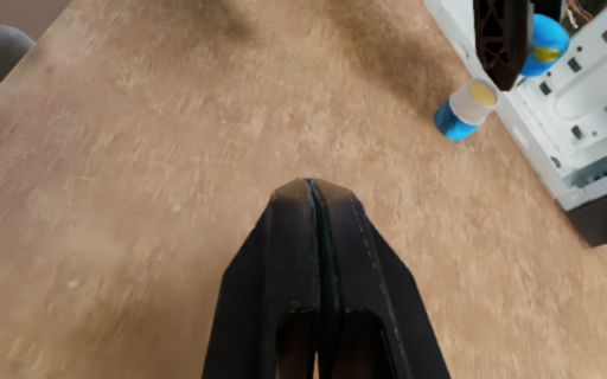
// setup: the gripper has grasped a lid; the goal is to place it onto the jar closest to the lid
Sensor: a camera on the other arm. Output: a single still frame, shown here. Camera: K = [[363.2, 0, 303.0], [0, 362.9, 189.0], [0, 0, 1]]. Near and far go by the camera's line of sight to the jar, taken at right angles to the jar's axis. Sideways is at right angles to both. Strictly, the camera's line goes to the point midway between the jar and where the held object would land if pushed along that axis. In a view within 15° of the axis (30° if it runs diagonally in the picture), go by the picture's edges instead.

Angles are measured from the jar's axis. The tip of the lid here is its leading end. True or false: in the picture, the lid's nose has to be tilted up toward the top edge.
True
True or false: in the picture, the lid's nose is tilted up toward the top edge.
False
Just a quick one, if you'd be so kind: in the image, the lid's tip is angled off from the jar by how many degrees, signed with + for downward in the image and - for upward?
+5°
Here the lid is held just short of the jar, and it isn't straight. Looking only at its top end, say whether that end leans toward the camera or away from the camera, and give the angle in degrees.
Toward the camera, 7°
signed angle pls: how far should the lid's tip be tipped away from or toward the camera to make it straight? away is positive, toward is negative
-7°
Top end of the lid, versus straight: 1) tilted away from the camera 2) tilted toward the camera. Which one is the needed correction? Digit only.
1
